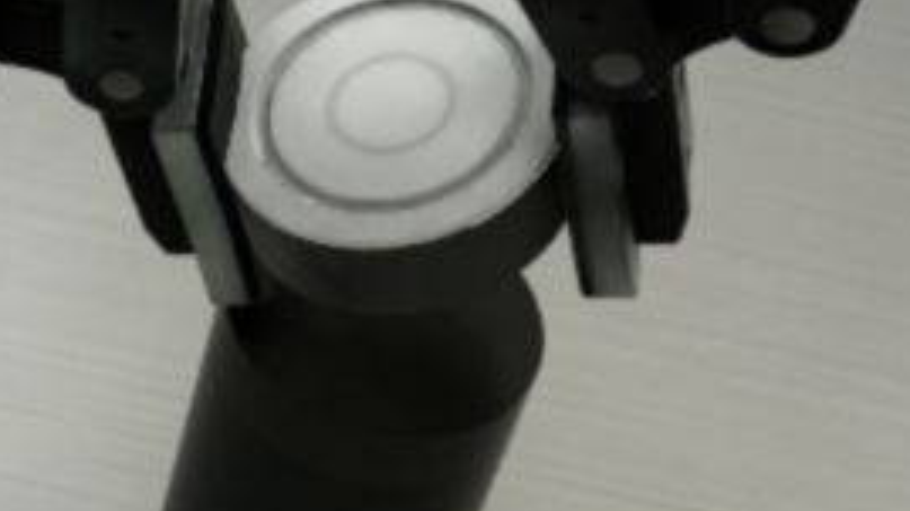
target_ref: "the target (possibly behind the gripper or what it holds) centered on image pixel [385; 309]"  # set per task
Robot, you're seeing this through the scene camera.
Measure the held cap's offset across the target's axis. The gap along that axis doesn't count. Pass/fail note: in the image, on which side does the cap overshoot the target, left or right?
Left
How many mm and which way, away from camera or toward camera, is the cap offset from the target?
1.4 mm toward the camera.
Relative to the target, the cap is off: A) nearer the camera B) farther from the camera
A
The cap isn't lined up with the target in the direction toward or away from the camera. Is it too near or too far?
Too near
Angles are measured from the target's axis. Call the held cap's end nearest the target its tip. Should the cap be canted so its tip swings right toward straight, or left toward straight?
Left
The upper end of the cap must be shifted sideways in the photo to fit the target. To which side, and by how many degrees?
Right, 21°
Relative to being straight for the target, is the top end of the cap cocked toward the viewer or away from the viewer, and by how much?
Toward the viewer, 11°
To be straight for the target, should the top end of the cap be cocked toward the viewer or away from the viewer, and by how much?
Away from the viewer, 11°
